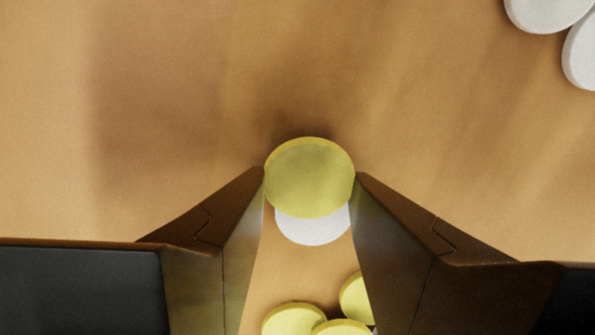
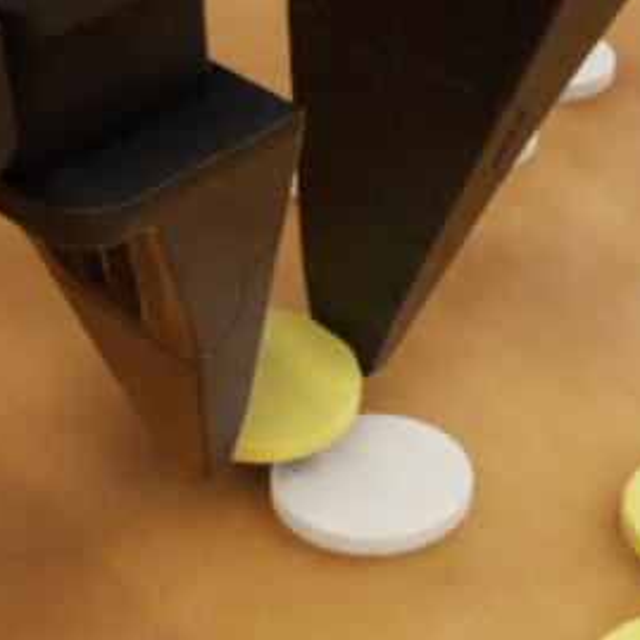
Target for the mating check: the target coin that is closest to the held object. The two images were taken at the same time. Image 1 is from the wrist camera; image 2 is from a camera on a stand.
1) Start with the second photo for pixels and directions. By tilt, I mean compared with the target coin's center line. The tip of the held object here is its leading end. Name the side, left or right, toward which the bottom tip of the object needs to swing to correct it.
right
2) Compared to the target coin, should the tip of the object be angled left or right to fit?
Right.
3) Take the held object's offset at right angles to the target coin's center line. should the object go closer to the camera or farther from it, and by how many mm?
closer to the camera, 9.5 mm
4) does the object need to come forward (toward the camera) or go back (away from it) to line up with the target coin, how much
forward, 9.5 mm
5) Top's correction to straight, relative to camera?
9° away from the camera.
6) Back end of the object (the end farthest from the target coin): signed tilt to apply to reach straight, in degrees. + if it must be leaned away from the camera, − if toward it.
9°
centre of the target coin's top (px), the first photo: (315, 213)
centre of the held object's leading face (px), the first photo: (308, 176)
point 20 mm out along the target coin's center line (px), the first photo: (323, 248)
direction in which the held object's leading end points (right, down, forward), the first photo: [-0.01, -0.53, 0.85]
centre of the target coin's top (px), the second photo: (371, 471)
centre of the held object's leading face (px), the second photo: (259, 392)
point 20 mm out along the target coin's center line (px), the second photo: (371, 353)
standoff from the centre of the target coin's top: 7.4 mm
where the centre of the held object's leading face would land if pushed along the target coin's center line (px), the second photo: (261, 434)
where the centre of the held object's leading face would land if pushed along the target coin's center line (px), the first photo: (306, 167)
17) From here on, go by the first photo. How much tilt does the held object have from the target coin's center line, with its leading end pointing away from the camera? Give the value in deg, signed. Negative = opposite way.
-7
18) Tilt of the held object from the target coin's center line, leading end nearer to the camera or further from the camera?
nearer
